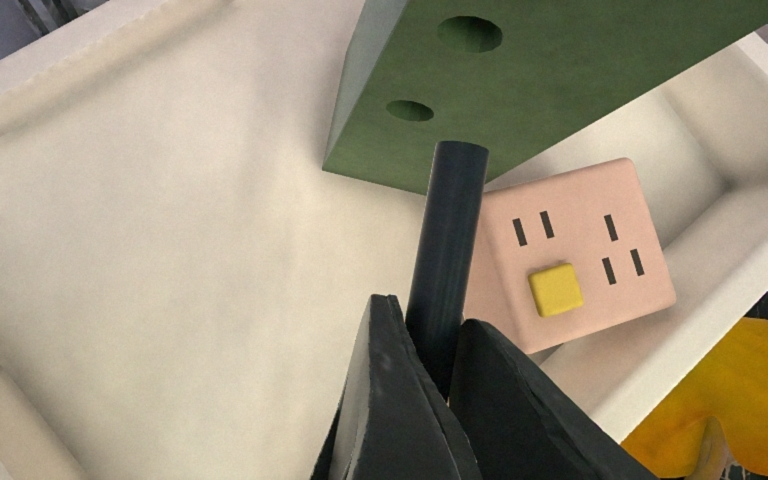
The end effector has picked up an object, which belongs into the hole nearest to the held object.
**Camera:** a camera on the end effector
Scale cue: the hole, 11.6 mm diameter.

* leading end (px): (462, 148)
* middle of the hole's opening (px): (469, 35)
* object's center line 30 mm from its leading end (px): (434, 311)
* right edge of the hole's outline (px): (503, 39)
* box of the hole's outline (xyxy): [437, 15, 503, 52]
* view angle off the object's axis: 76°
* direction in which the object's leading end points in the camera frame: [0.18, -0.98, 0.06]
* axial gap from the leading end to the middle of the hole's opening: 17 mm
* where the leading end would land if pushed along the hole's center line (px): (476, 62)

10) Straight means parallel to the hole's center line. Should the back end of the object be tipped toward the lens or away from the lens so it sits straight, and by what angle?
Toward the lens, 7°

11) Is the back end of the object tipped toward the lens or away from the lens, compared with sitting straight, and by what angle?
Away from the lens, 7°

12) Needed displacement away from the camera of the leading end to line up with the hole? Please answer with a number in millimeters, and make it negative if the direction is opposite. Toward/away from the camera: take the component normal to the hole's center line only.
-9

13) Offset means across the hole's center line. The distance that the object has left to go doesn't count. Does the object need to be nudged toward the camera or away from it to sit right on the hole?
Toward it

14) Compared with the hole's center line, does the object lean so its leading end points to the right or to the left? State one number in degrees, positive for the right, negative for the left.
0

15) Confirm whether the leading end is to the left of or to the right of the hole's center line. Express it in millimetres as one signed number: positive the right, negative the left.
2

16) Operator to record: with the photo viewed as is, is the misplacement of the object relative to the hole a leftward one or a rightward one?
Rightward
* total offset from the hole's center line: 9 mm
